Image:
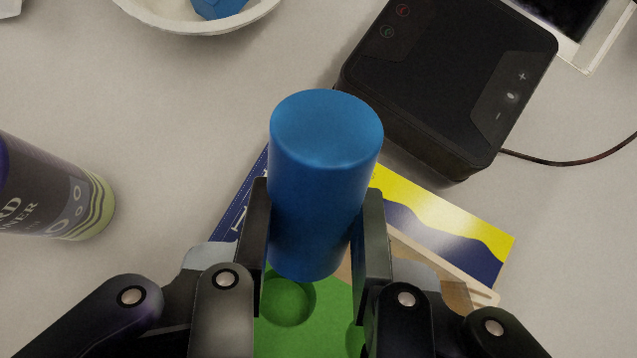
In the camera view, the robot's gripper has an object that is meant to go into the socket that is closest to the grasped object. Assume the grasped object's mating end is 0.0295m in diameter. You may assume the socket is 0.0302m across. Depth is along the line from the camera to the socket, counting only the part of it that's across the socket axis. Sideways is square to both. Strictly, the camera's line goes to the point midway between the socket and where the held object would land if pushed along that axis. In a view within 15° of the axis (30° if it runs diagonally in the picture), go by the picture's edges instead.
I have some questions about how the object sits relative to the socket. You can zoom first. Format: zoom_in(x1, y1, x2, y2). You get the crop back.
zoom_in(120, 48, 430, 358)
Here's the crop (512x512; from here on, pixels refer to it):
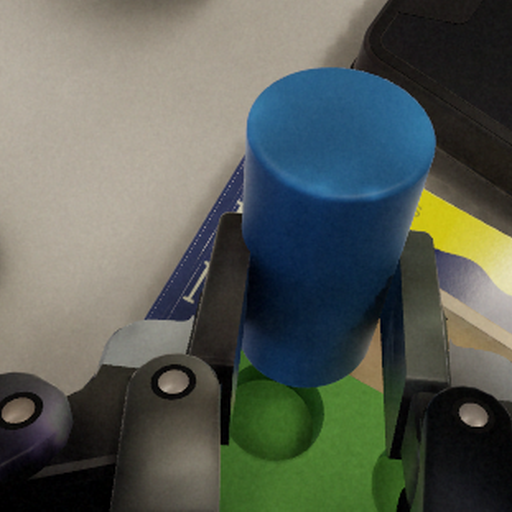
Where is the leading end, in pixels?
(304, 327)
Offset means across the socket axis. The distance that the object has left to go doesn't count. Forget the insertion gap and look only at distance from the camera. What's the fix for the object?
Move it away from the camera.
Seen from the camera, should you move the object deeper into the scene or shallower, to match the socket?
Deeper
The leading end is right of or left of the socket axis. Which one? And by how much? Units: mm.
left, 2.3 mm
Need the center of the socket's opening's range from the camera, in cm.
21.3 cm
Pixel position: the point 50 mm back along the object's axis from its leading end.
(333, 167)
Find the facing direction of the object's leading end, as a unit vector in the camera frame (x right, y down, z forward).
[-0.12, 0.64, 0.76]
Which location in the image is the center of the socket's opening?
(274, 408)
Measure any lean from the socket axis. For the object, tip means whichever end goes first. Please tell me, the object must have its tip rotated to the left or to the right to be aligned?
To the left.
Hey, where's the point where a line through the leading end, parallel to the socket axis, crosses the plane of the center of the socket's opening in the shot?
(253, 431)
